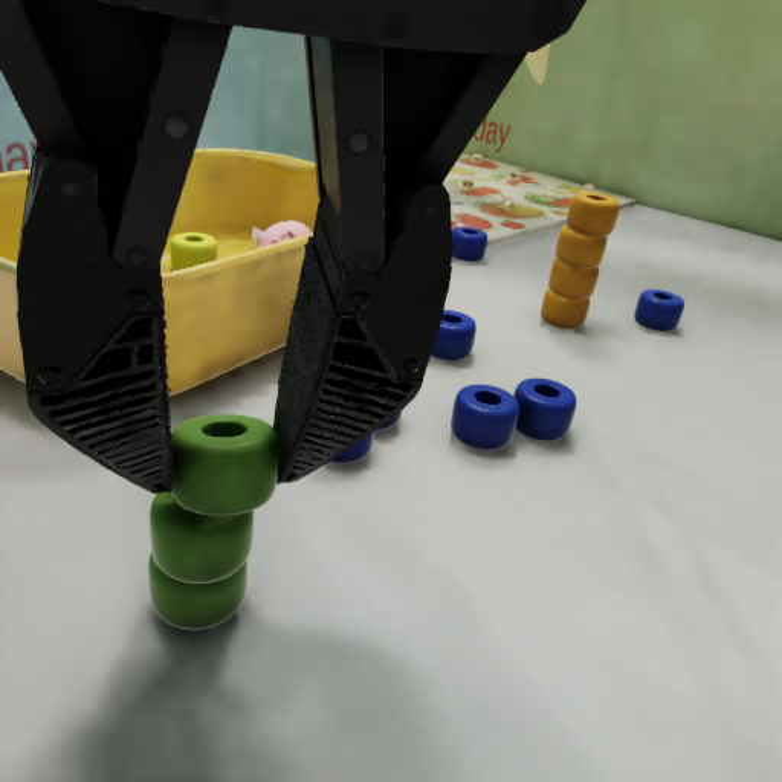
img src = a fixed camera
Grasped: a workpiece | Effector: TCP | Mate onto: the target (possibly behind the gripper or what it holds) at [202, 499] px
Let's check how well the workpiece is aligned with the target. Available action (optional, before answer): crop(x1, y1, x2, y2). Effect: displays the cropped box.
crop(140, 370, 380, 610)
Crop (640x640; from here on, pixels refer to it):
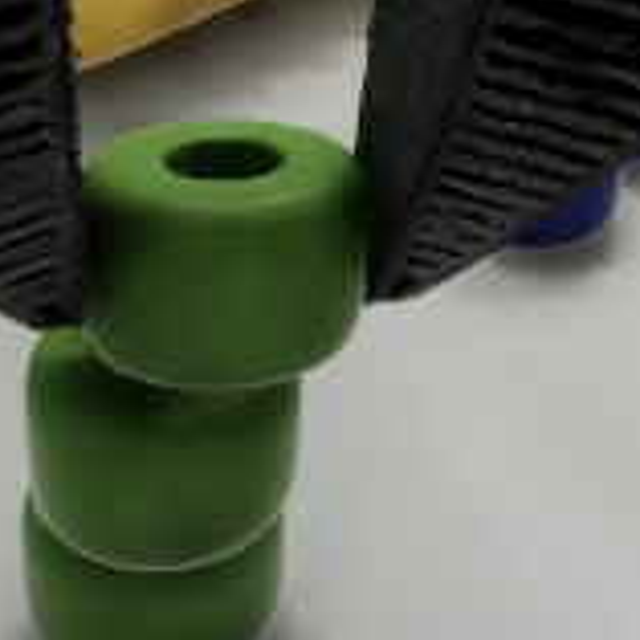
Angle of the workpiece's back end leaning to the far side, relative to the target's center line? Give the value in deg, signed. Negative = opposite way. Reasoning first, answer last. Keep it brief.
If it were straight, the workpiece would be seen about 52° from end-on
It's seen about 64° from end-on
Its back end leans 64 - 52 = 12° to the far side, so its lower end points to the near side
=> 12
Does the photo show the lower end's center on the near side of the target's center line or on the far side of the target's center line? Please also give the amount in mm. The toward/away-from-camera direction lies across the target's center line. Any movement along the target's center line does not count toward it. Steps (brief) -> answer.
Lower end at (223, 335), target at (165, 346)
Gap along the axis ≈ 3.6 mm
Pushed straight on, it lands at (223, 363)
Its miss has a component of 19.4 px to the near side
Scale that way ≈ 6.11 px/mm
Offset = 19.4 / 6.11 = 3.2 mm
=> 3.2 mm to the near side
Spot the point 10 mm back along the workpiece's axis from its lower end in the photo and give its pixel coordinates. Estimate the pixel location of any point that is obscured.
(223, 243)
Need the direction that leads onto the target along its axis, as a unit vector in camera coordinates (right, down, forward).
[-0.12, 0.87, 0.48]
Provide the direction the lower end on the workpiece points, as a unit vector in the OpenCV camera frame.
[-0.07, 0.95, 0.30]
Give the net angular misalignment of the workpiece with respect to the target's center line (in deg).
12
